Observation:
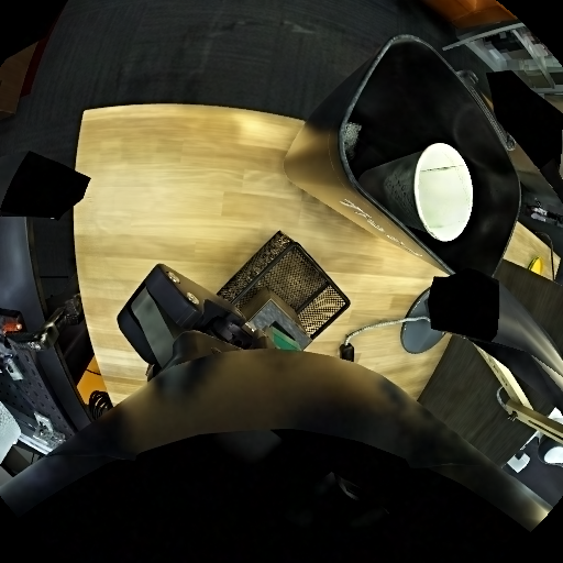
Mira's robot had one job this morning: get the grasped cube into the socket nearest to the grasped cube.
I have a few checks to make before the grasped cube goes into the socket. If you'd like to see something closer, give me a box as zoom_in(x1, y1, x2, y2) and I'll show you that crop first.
zoom_in(230, 270, 340, 380)
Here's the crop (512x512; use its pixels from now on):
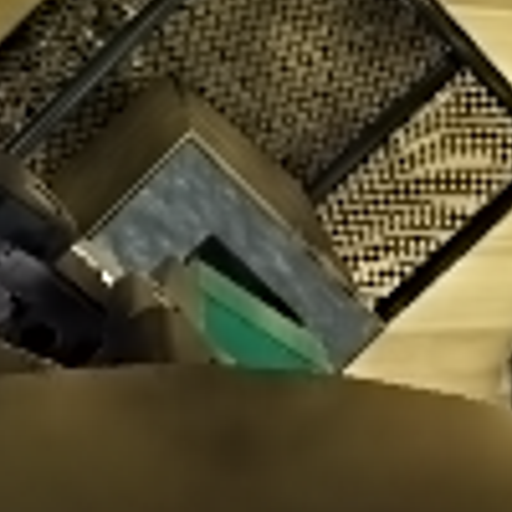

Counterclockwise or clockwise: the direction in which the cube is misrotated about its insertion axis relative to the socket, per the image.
counterclockwise

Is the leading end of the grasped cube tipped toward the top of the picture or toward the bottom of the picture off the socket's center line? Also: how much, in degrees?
Hard to tell from this view: somewhere between 14.0 deg up and 31.0 deg down. A closer look or another angle would help.

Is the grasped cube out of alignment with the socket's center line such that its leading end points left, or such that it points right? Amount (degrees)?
Can't tell exactly from this view: somewhere between 17.0 deg left and 28.0 deg right. I'd look again from closer, or from another side.

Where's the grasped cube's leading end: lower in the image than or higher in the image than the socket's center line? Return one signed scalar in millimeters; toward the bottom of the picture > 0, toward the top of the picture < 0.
-4

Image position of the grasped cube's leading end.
[214, 360]

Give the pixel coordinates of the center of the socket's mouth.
[213, 325]

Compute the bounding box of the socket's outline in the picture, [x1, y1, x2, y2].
[118, 231, 307, 415]

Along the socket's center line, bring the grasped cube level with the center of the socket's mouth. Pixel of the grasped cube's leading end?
[213, 306]
